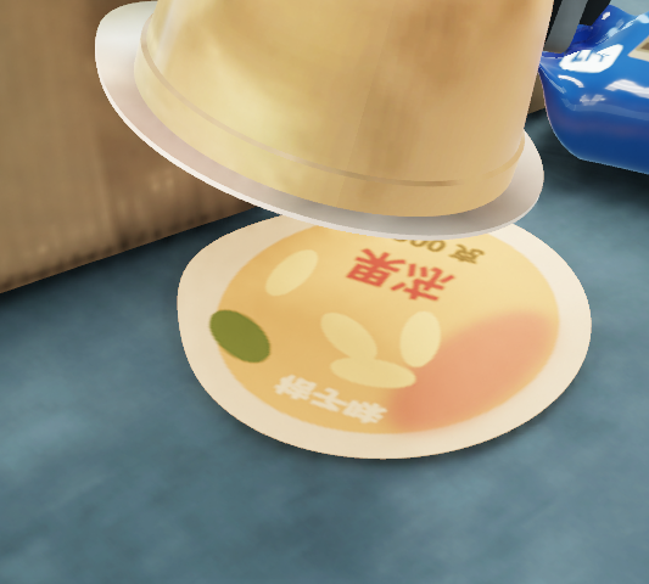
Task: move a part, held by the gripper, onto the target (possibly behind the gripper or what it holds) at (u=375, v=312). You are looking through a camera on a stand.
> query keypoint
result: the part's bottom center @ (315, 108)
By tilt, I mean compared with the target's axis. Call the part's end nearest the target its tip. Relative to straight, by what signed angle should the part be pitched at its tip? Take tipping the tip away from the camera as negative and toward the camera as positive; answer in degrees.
-6°
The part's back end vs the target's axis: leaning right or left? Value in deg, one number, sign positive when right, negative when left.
18
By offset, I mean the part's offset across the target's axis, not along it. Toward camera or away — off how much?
2.5 mm toward the camera.
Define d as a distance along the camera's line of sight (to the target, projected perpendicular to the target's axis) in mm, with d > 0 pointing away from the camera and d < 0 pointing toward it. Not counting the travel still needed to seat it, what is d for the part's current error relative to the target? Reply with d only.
-2.5
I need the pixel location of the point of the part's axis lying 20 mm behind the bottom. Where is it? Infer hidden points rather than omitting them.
(343, 14)
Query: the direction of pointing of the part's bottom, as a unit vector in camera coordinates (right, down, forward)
[-0.28, 0.81, 0.51]
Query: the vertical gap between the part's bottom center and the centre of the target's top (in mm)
53.5 mm
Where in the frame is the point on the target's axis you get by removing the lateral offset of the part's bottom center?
(368, 99)
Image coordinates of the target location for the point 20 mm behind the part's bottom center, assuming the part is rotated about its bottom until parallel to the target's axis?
(309, 15)
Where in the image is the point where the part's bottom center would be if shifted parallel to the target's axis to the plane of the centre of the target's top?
(327, 321)
